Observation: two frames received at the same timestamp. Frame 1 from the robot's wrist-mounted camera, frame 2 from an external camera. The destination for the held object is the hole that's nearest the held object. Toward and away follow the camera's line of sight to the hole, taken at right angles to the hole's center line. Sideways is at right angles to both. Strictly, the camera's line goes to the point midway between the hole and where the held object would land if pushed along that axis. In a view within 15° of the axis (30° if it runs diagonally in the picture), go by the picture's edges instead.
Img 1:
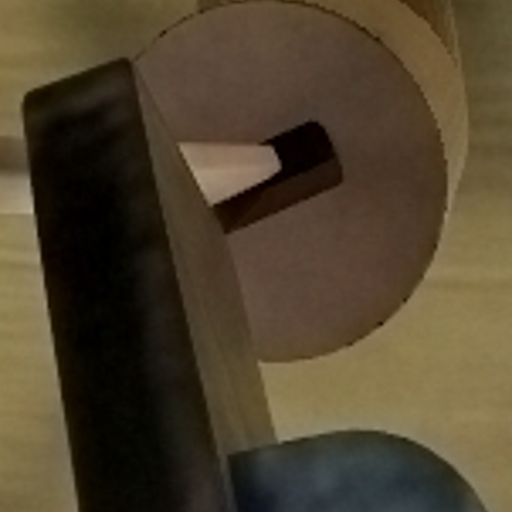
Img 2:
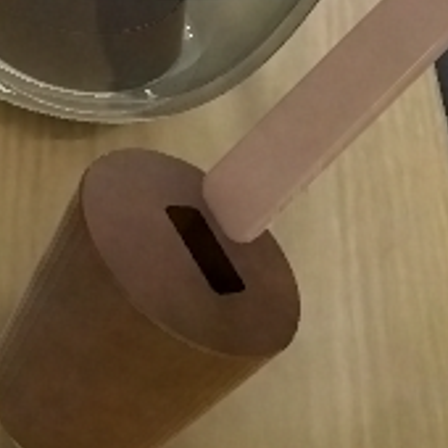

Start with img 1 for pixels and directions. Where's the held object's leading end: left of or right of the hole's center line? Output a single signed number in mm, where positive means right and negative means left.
-3.0
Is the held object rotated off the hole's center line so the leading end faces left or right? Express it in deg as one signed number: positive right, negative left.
3
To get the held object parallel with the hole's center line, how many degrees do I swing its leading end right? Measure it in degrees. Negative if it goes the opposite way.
-3
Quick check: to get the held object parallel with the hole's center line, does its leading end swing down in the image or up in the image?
Up
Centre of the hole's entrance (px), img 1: (266,178)
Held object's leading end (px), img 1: (233,179)
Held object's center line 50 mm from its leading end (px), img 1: (91,177)
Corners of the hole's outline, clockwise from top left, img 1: (186,176), (319,116), (348,181), (214,240)
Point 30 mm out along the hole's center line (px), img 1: (214,231)
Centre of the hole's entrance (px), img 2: (206,249)
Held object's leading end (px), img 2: (218,218)
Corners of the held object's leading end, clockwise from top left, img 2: (194,187), (206,190), (242,248), (231,248)
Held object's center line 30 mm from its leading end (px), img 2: (385,53)
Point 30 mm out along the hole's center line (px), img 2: (346,79)
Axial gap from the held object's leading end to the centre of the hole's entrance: 3.8 mm
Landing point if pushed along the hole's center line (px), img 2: (205,235)
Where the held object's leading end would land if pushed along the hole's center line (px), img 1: (239,174)
